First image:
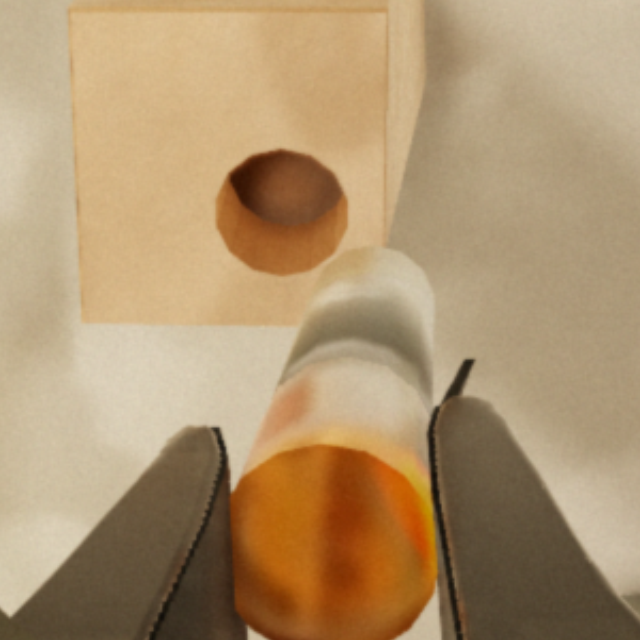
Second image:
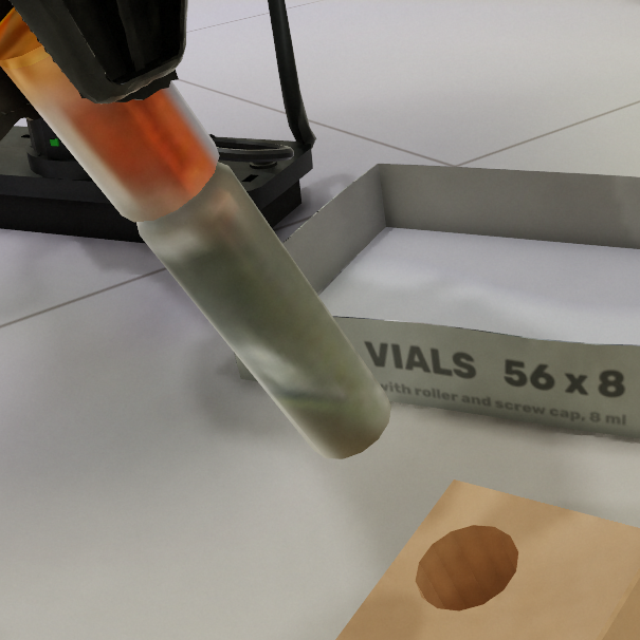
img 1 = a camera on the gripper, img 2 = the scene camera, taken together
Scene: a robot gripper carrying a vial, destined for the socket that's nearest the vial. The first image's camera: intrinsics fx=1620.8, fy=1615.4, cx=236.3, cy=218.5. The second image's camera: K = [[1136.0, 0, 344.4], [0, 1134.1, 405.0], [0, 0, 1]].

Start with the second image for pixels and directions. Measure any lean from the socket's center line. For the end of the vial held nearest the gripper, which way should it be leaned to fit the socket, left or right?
right
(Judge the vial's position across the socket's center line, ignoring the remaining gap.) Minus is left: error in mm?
-5.3 mm
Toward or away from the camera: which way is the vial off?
Away from the camera
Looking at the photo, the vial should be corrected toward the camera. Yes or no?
Yes
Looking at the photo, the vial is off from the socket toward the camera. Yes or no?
No
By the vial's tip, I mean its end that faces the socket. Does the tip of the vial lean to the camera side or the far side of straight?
It leans to the far side, by 7°.
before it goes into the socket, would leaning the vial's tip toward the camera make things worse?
no
